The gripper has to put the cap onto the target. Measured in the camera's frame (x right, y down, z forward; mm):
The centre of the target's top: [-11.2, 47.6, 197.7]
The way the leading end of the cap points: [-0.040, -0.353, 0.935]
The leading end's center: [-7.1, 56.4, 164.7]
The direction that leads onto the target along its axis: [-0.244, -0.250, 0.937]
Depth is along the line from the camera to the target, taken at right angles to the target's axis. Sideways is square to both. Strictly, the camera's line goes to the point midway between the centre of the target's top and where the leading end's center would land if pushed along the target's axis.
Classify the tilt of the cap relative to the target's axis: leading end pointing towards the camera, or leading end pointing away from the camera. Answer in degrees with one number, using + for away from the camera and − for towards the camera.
-2
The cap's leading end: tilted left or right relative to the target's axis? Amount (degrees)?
13 deg right
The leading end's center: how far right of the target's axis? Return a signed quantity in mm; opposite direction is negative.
-4.1
